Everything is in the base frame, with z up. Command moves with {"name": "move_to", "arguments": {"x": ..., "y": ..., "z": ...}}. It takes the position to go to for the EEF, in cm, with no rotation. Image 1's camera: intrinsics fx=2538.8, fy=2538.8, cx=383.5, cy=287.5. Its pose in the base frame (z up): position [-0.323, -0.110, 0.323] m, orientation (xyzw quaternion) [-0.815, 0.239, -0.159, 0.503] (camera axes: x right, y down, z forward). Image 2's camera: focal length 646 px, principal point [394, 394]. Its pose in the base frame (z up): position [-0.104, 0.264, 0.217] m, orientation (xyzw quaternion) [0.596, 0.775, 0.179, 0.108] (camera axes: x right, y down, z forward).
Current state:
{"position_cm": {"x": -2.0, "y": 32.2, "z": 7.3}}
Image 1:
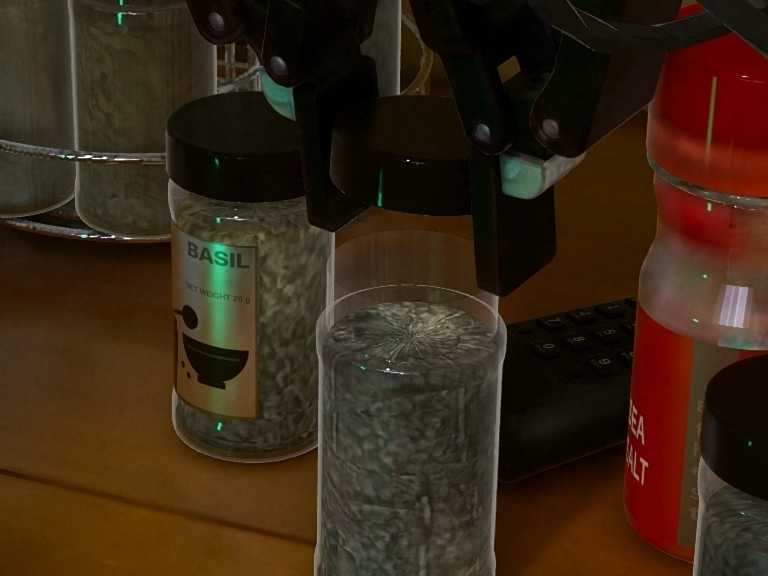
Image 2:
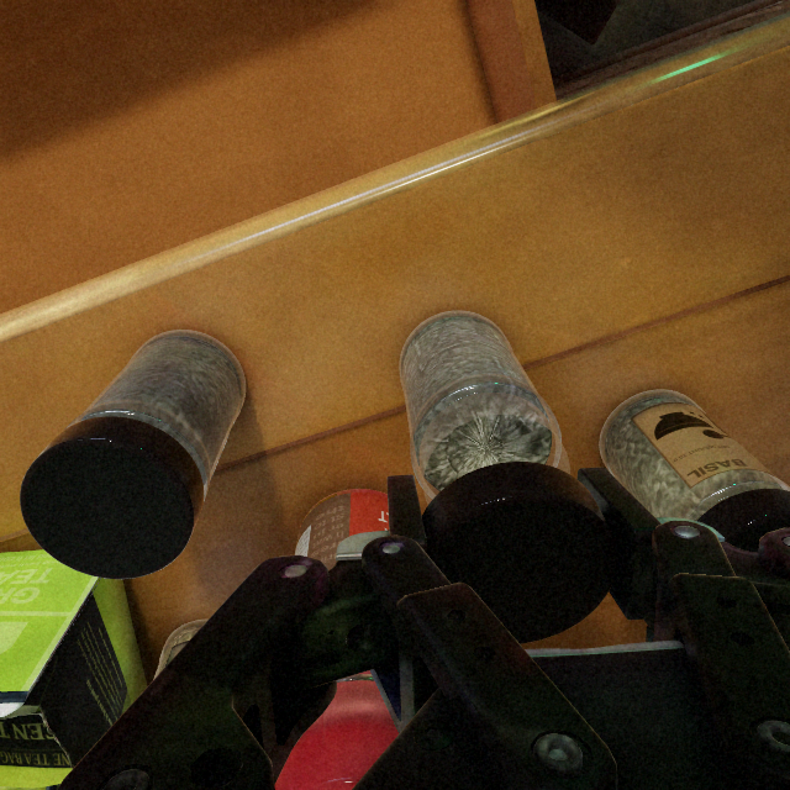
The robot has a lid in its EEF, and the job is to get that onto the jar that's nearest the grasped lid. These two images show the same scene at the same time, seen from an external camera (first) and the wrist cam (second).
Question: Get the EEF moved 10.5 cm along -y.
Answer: {"name": "move_to", "arguments": {"x": -2.0, "y": 21.7, "z": 7.3}}
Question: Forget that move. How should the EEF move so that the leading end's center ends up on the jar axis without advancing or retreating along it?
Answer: {"name": "move_to", "arguments": {"x": -2.3, "y": 32.2, "z": 7.3}}
